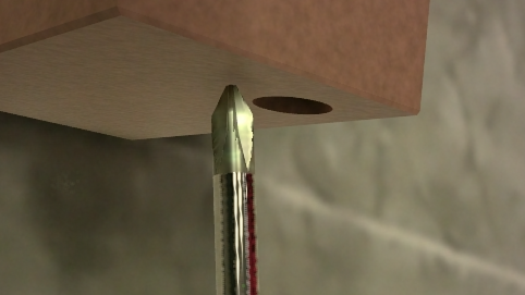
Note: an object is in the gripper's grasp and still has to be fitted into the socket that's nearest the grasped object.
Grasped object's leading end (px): (231, 85)
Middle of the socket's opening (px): (292, 105)
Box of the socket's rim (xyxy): [252, 96, 332, 114]
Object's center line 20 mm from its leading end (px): (237, 275)
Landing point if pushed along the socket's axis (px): (232, 75)

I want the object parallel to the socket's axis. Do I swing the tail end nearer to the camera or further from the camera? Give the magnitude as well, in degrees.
Further, 3°

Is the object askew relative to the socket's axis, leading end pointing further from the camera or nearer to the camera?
Further

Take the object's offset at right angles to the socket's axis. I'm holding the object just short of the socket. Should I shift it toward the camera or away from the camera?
I should shift it away from the camera.

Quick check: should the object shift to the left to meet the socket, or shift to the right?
It should shift to the right.

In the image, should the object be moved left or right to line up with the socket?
Right

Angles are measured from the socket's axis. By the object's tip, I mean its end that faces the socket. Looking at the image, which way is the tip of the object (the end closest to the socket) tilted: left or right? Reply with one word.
left

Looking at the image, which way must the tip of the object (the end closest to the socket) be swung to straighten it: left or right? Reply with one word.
right
